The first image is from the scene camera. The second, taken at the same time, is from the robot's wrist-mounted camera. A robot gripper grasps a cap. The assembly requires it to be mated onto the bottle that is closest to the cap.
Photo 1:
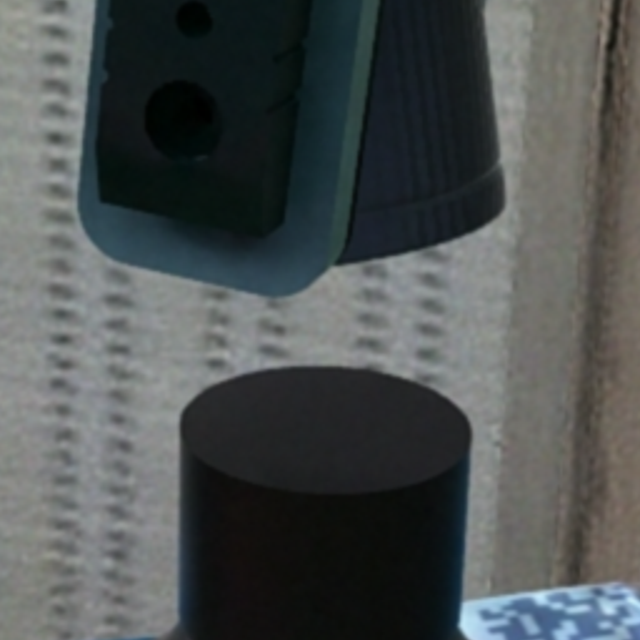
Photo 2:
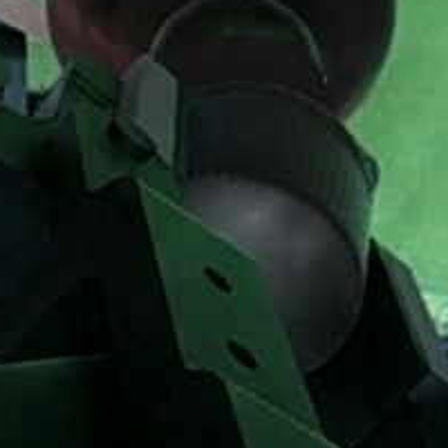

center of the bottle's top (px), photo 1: [326, 424]
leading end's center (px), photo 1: [328, 229]
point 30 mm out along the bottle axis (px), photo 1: [341, 123]
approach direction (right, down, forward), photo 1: [-0.06, 0.92, 0.39]
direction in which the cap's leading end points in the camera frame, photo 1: [0.11, 0.96, 0.25]
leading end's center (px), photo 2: [250, 188]
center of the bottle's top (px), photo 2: [241, 124]
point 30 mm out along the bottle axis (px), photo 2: [258, 220]
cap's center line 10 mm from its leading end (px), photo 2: [240, 230]
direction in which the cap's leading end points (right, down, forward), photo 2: [0.10, -0.53, 0.84]
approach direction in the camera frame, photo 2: [-0.09, -0.45, 0.89]
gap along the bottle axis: 19.8 mm
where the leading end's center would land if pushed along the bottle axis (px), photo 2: [239, 128]
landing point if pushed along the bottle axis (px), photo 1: [319, 424]

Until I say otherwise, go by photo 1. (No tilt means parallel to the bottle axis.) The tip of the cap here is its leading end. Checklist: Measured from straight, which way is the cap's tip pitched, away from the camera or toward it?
The tip is pitched 8° toward the camera.

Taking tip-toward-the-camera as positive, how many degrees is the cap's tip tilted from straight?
8 degrees

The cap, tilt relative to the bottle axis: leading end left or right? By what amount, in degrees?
right, 9°
